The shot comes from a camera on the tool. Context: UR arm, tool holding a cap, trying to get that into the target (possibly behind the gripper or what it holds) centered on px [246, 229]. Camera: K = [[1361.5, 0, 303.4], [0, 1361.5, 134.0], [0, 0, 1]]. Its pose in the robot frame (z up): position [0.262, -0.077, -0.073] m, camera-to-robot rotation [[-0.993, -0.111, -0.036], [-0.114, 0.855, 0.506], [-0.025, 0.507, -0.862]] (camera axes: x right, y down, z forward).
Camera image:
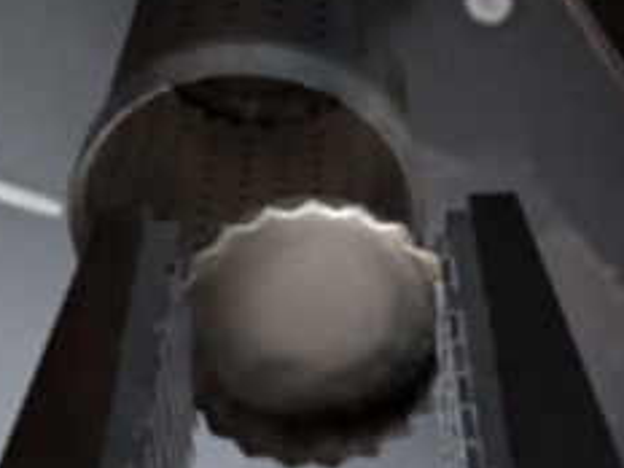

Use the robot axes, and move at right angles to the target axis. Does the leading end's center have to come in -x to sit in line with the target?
no
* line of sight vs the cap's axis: 29°
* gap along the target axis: 10.8 mm
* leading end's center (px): (313, 309)
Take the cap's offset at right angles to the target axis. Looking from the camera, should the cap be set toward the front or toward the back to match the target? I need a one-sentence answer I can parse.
It should be set toward the front.
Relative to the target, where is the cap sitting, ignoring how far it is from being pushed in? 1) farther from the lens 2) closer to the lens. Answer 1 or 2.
1
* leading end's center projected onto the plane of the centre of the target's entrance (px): (315, 245)
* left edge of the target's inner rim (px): (70, 217)
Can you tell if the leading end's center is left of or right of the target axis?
right
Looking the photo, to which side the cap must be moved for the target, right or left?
Left
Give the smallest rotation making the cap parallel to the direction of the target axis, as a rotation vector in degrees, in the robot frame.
[-8, -1, 0]
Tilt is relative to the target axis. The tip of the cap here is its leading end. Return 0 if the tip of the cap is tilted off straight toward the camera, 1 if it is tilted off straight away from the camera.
1
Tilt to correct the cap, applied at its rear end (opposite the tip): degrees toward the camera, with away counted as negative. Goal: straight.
-8°
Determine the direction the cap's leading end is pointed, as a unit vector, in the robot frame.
[-0.01, 0.15, -0.99]
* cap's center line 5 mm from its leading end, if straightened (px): (312, 341)
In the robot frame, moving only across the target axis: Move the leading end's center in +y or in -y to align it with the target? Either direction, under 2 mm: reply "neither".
neither
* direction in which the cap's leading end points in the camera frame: [0.02, -0.38, 0.93]
